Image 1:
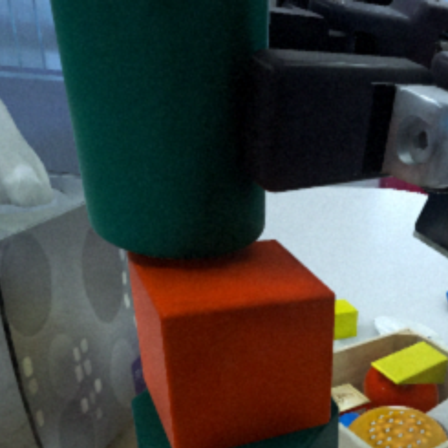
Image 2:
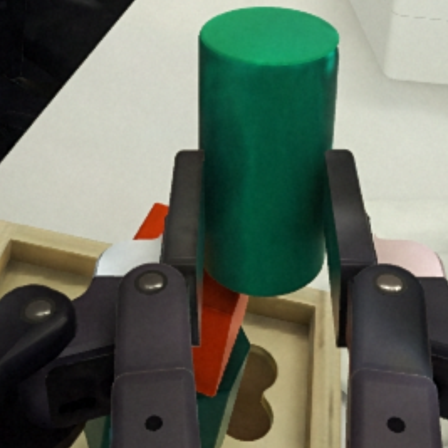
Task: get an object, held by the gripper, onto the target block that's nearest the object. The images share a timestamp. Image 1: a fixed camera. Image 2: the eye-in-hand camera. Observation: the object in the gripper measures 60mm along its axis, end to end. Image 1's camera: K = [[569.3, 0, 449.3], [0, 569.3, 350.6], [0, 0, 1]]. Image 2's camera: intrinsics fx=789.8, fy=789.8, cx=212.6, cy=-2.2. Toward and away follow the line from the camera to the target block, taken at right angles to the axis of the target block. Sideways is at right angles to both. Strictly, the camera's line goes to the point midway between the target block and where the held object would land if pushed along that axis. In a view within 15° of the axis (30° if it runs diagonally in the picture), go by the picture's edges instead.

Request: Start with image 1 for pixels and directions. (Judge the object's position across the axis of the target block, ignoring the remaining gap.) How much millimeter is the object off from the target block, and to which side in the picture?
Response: 7.6 mm to the left
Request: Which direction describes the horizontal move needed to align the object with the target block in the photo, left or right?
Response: Right
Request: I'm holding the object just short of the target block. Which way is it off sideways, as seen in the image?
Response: Left.
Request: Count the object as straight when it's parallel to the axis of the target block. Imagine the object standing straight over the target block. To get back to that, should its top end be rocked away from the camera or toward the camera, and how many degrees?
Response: Away from the camera, 9 degrees.
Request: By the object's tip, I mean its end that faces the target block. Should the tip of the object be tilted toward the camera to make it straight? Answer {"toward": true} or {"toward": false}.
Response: {"toward": true}
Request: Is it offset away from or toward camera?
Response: Away
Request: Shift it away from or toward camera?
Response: Toward
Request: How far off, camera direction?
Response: 15.3 mm too far from the camera.
